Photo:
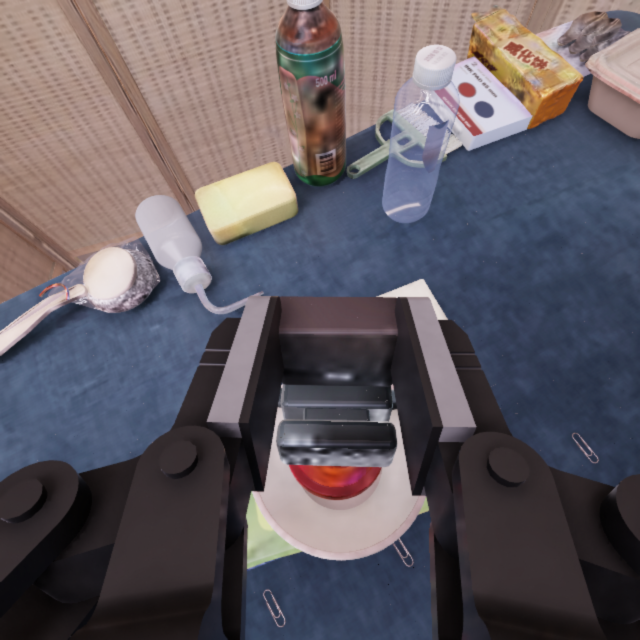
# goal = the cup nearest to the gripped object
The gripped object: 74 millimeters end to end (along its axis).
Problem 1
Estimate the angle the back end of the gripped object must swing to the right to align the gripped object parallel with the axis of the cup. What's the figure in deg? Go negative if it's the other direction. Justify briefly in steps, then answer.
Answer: Bottom at (335, 450)
50 mm back along its center line: (336, 379)
If it were straight, that would be at (328, 437)
The difference has a component of 8.1 px to the right
At about 3.65 px/mm, that's 8.1 / 3.65 = 2.2 mm
Its back end leans asin(2.2 / 50) = 3° that way, so its bottom points to the left
Final answer: -3

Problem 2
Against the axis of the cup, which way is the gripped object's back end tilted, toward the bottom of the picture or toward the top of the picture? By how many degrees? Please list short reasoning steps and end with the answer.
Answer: Bottom at (335, 450)
50 mm back along its center line: (336, 379)
If it were straight, that would be at (328, 437)
The difference has a component of 59.2 px toward the top of the picture
At about 3.7 px/mm, that's 59.2 / 3.7 = 16.0 mm
Its back end leans asin(16.0 / 50) = 19° that way, so its bottom points toward the bottom of the picture
Final answer: Up, 19°
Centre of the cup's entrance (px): (338, 452)
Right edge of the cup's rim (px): (424, 452)
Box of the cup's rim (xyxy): [254, 370, 424, 551]
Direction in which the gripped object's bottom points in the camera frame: [0.02, 0.67, 0.74]
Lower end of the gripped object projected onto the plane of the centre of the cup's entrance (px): (335, 451)
